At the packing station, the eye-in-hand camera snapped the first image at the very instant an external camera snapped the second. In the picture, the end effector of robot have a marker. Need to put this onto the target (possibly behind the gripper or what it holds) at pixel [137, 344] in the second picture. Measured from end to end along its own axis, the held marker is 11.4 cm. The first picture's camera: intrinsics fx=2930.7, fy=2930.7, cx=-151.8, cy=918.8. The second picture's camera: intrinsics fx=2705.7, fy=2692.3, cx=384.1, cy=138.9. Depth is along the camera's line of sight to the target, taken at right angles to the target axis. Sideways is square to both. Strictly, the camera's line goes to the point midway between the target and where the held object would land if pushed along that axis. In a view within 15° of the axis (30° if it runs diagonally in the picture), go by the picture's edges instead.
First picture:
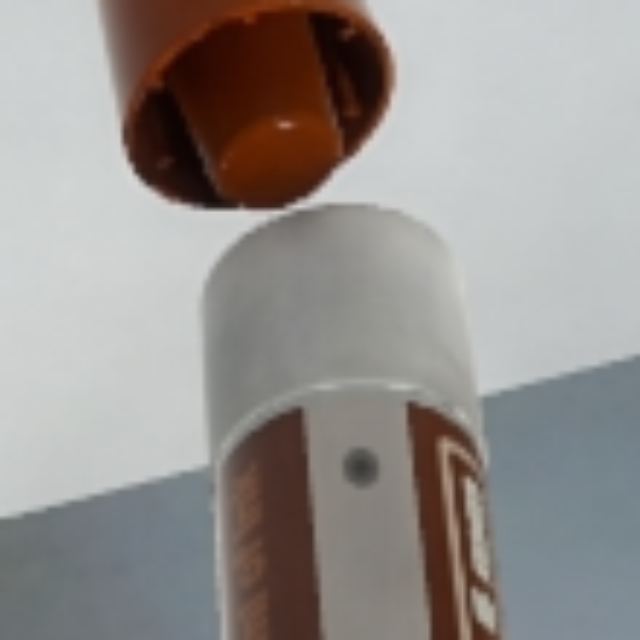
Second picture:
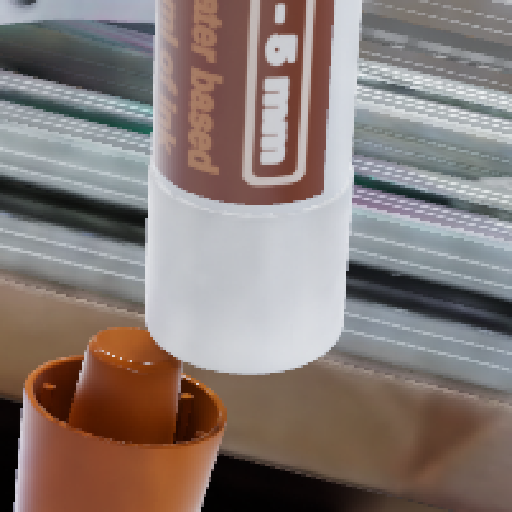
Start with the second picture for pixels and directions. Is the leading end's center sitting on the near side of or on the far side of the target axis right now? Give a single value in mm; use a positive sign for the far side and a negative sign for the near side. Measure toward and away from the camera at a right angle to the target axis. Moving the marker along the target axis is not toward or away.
-0.4

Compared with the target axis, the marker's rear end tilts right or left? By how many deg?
7 degrees left

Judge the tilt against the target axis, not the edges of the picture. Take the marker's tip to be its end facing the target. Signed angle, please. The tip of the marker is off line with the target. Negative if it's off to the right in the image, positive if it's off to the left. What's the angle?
-7°

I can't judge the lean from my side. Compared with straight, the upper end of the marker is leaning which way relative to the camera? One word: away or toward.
toward

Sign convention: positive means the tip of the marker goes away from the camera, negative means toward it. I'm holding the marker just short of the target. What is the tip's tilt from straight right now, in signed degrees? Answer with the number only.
9

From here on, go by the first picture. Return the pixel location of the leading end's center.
(330, 299)

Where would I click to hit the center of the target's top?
(280, 169)

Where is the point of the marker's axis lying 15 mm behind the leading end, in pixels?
(345, 464)

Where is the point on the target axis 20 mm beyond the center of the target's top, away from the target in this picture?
(359, 398)

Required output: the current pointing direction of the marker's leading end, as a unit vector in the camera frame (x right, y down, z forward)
[0.02, -0.84, 0.55]

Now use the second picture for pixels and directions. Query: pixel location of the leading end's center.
(244, 321)

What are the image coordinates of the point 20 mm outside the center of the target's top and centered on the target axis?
(175, 141)

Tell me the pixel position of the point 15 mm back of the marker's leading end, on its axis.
(250, 177)

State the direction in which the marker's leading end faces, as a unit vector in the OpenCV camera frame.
[-0.06, 0.88, 0.48]

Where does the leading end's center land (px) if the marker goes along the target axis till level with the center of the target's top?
(235, 364)

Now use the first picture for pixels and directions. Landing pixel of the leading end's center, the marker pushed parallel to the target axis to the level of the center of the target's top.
(314, 252)
